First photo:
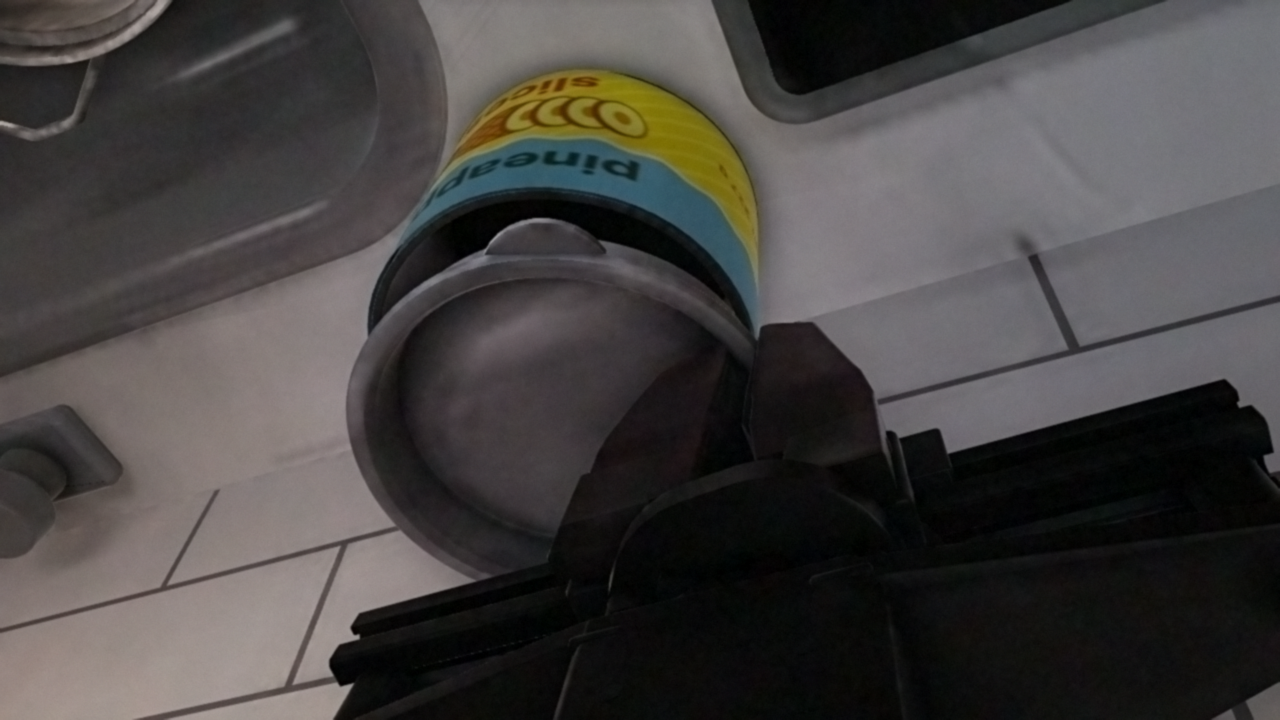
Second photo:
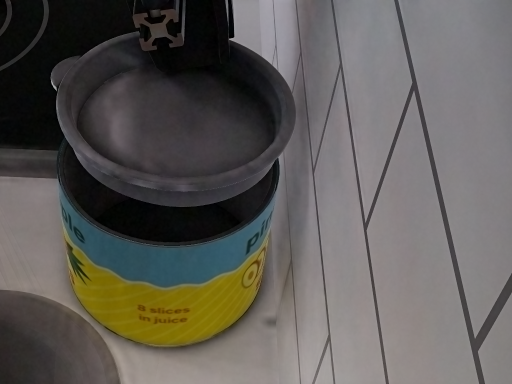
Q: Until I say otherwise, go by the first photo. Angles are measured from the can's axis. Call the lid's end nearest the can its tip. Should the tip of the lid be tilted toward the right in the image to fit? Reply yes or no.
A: yes

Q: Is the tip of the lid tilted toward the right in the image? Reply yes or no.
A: no

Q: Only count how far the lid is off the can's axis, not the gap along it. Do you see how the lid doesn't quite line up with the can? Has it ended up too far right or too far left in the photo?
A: It's ended up too far right.

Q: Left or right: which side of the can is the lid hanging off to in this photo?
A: right
